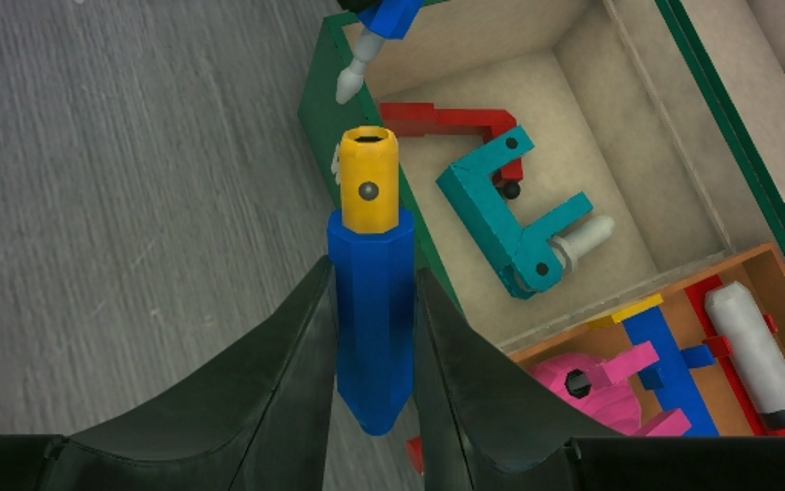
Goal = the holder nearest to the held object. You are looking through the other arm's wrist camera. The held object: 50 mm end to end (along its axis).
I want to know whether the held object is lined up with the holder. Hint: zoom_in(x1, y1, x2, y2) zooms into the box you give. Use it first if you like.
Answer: zoom_in(260, 0, 450, 190)
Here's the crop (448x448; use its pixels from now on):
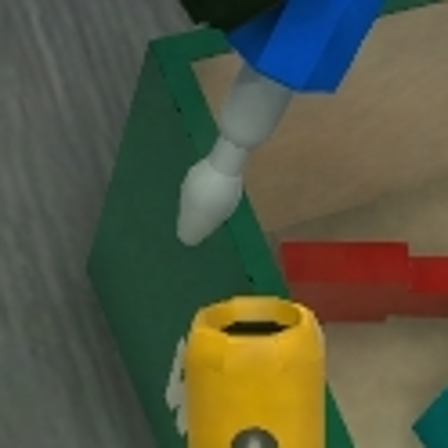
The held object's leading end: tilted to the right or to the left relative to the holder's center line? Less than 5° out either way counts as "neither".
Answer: Left
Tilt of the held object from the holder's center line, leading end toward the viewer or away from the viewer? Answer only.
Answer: Away
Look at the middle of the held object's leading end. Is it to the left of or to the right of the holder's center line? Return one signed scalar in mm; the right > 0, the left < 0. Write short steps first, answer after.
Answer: Leading end at (186, 240), holder at (254, 318)
Gap along the axis ≈ 5.4 mm
Pushed straight in, it lands at (190, 305)
Its miss has a component of 63.1 px to the left
Scale that way ≈ 12.48 px/mm
Offset = 63.1 / 12.48 = 5.1 mm
Answer: -5.1
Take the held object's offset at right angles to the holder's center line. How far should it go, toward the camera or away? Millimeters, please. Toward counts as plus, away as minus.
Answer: +3.8 mm
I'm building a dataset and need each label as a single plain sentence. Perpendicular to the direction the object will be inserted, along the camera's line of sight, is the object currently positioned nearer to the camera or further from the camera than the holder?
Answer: It is positioned further from the camera.
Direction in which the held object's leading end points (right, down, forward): [-0.45, 0.67, 0.59]
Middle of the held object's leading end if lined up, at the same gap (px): (251, 252)
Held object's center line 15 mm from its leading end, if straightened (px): (172, 47)
